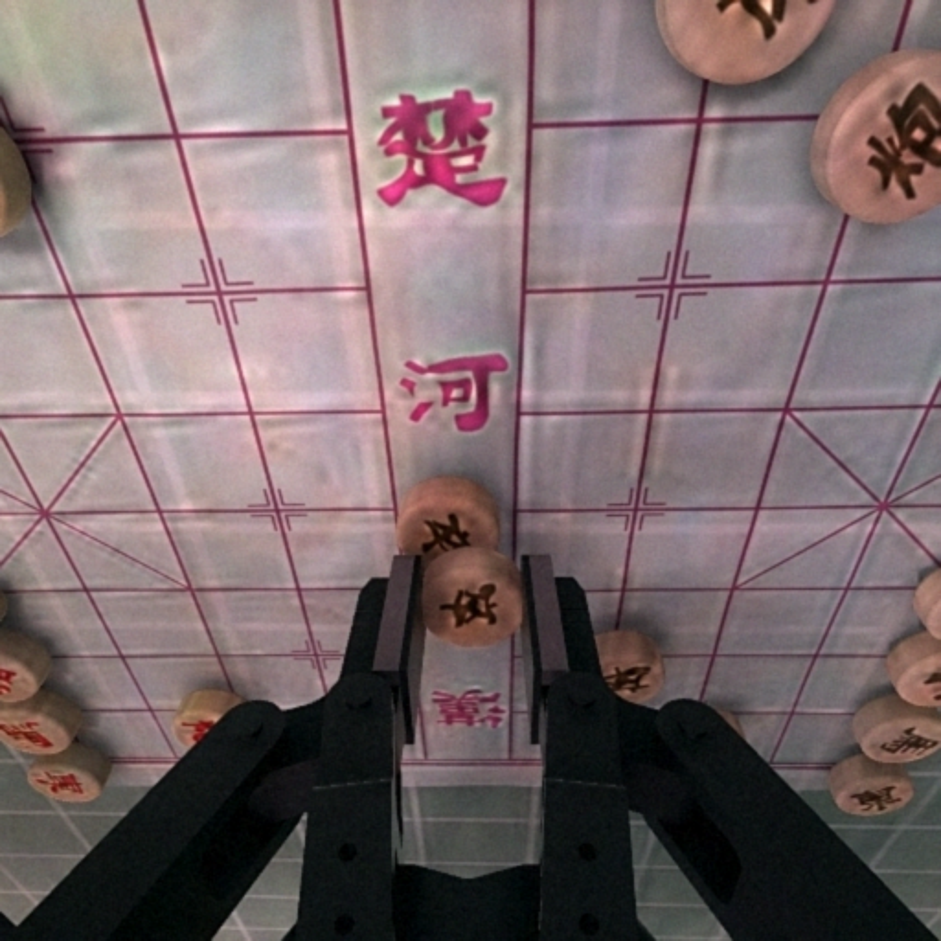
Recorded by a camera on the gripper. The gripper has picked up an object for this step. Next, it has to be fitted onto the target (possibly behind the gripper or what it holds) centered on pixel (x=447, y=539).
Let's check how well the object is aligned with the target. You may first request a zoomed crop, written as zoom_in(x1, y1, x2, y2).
zoom_in(290, 400, 560, 670)
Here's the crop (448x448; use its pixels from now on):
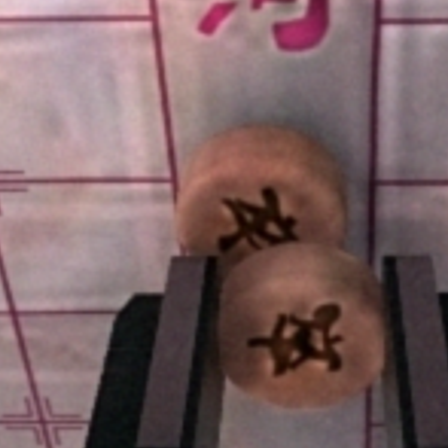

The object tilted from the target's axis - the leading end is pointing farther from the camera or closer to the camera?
farther

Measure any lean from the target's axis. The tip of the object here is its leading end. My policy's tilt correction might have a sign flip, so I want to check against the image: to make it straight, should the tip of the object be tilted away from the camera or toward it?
The tip should be tilted toward the camera.

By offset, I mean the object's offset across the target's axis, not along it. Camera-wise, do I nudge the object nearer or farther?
nearer

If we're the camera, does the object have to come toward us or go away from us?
toward us
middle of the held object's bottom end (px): [302, 303]
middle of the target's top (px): [261, 230]
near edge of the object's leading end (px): [306, 236]
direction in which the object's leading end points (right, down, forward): [0.01, -0.53, 0.85]
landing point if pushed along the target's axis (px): [302, 288]
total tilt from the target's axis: 5 deg
